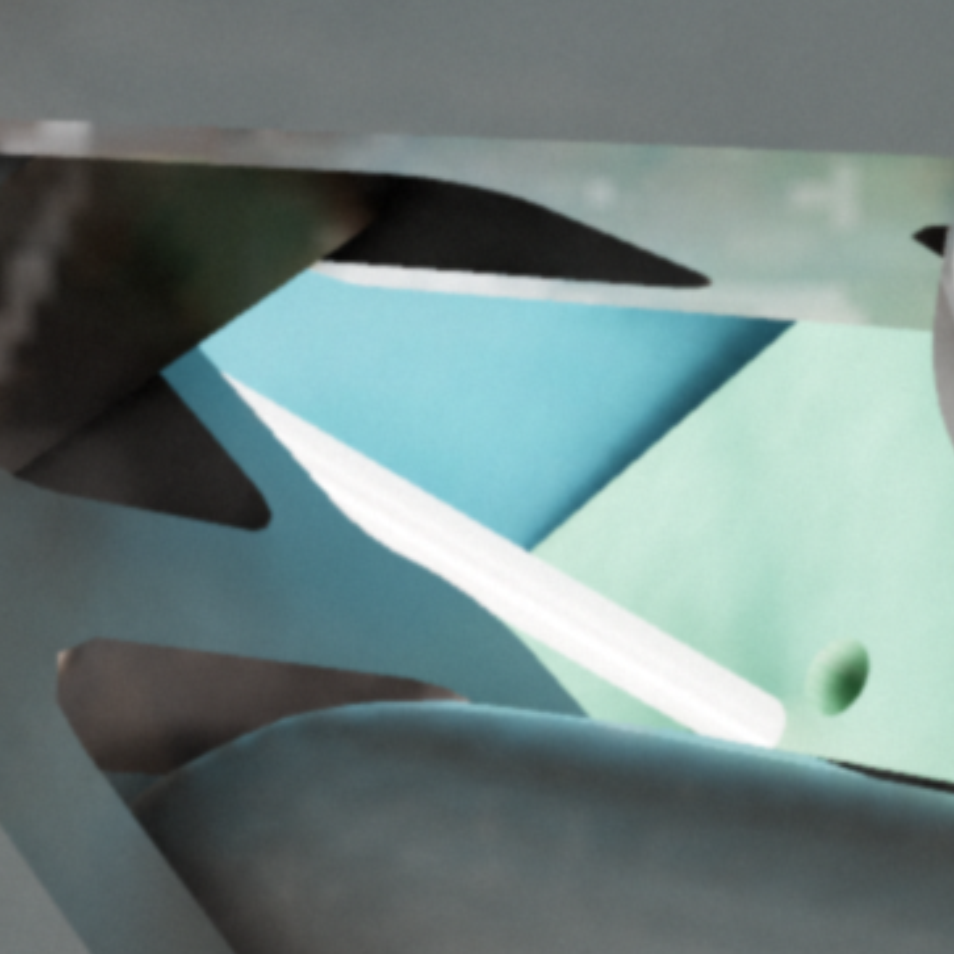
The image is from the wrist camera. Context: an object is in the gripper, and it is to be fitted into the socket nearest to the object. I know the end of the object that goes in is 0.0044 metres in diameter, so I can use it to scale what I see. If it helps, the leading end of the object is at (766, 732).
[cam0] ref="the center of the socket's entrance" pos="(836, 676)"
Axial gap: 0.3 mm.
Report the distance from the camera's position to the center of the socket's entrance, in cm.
16.3 cm
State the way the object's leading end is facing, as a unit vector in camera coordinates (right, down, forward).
[0.74, 0.47, 0.48]
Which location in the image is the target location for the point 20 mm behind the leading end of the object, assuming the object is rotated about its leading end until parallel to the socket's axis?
(541, 618)
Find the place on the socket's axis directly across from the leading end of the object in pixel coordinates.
(833, 675)
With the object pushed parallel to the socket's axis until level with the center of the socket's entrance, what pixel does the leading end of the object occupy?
(769, 734)
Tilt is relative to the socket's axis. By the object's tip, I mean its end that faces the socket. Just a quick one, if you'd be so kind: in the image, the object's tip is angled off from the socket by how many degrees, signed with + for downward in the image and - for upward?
+2.7°
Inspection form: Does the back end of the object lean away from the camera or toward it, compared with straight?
The back end leans 7.5° away from the camera.
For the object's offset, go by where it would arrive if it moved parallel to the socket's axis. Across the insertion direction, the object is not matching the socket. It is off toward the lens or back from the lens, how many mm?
Back from the lens, 3.1 mm.
